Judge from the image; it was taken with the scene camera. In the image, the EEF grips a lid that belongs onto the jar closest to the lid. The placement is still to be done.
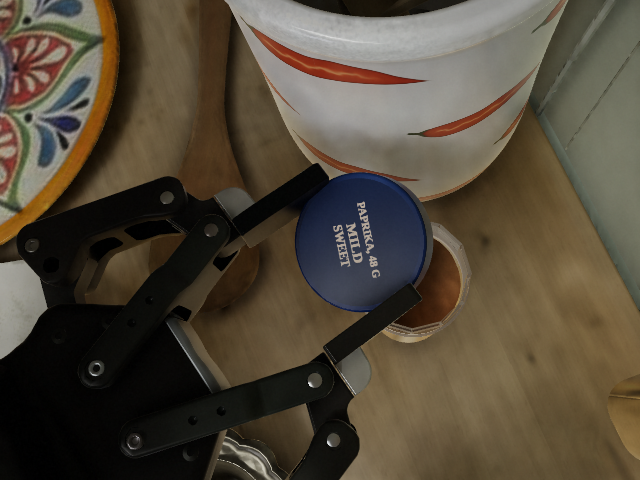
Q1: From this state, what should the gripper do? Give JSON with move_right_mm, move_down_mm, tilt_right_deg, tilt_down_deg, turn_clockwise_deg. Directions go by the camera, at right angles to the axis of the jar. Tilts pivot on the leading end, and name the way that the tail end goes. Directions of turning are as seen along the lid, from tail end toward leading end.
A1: {"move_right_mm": 16.4, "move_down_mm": 11.0, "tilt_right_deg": 13, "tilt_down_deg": -14, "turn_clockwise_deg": 0}
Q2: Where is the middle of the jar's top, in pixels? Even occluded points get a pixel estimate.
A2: (411, 273)
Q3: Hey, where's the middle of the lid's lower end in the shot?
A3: (367, 241)
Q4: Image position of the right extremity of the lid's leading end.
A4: (434, 239)
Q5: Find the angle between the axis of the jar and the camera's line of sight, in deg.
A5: 10°
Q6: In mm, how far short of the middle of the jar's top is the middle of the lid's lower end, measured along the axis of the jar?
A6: Can't tell exactly when looking along the axis: about 0 to 16 mm. A side view would settle it.
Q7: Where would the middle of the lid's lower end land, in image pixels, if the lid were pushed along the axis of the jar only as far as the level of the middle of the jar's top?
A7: (368, 246)
